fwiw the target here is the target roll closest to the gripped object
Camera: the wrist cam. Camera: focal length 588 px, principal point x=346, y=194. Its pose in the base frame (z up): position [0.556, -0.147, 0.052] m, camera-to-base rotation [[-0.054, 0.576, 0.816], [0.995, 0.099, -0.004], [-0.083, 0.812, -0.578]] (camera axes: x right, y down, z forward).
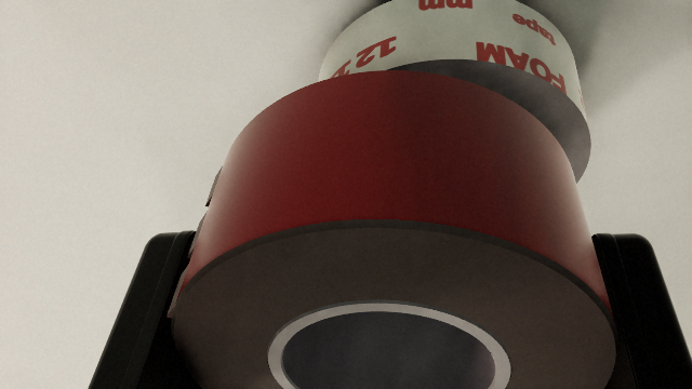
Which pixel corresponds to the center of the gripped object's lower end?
x=390, y=217
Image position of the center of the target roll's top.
x=444, y=164
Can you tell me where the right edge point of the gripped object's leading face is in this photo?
x=573, y=218
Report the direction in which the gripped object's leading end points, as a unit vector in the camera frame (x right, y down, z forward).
[0.08, -0.70, 0.70]
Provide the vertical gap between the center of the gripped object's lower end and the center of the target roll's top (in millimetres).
12.9 mm
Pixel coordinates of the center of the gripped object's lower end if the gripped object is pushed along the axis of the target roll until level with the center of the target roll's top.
x=394, y=151
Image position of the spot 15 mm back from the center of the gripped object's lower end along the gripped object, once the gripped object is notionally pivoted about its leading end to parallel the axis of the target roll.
x=386, y=308
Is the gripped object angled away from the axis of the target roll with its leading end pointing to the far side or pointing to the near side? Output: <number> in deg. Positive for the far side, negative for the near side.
9
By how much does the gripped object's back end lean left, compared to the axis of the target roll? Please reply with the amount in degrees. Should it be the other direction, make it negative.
-1
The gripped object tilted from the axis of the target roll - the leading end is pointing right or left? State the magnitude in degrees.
left, 1 deg
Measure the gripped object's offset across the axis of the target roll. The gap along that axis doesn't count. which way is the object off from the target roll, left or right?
left
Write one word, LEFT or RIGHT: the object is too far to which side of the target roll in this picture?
LEFT
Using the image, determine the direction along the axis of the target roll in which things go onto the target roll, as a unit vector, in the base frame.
[0.00, 0.00, -1.00]
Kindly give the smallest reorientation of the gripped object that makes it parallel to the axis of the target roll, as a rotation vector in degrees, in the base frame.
[-1, 9, 0]
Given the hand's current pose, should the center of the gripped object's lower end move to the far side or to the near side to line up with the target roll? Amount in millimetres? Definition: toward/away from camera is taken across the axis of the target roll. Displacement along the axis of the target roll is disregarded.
far side, 3.2 mm
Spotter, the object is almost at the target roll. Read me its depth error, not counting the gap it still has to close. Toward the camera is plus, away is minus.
+3.2 mm
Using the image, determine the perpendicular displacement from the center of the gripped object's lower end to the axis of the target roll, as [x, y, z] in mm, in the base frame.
[2.0, 8.7, 0.0]
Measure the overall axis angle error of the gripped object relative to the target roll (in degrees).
9 deg
